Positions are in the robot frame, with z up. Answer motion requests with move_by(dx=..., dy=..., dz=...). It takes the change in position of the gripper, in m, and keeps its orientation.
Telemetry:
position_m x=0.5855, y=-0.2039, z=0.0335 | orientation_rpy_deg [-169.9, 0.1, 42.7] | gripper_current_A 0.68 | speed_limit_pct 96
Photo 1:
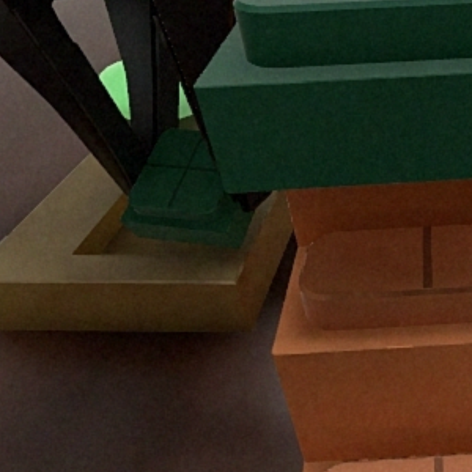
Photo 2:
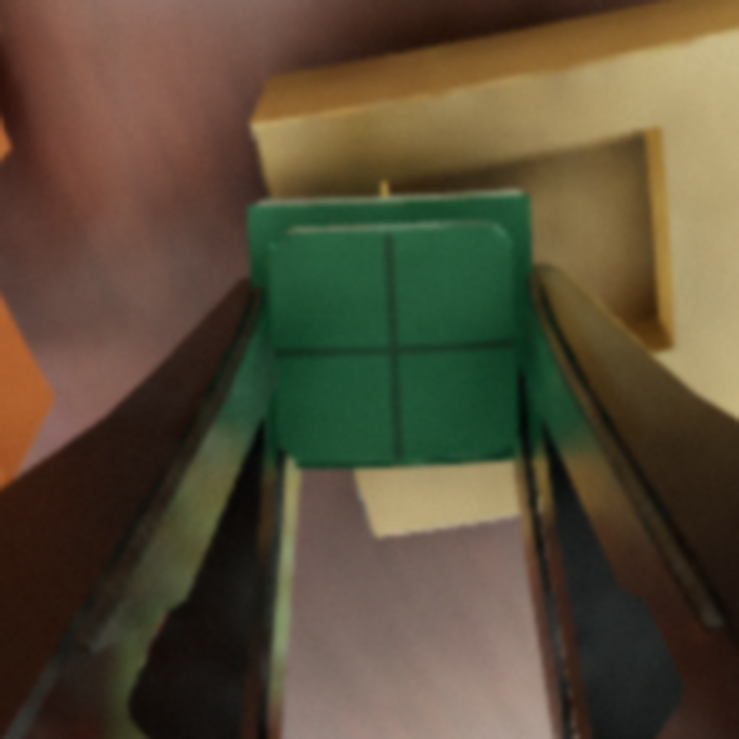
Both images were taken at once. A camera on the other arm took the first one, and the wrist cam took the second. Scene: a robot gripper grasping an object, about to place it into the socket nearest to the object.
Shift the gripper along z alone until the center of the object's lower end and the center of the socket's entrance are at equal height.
move_by(dx=0.0000, dy=0.0000, dz=-0.0108)
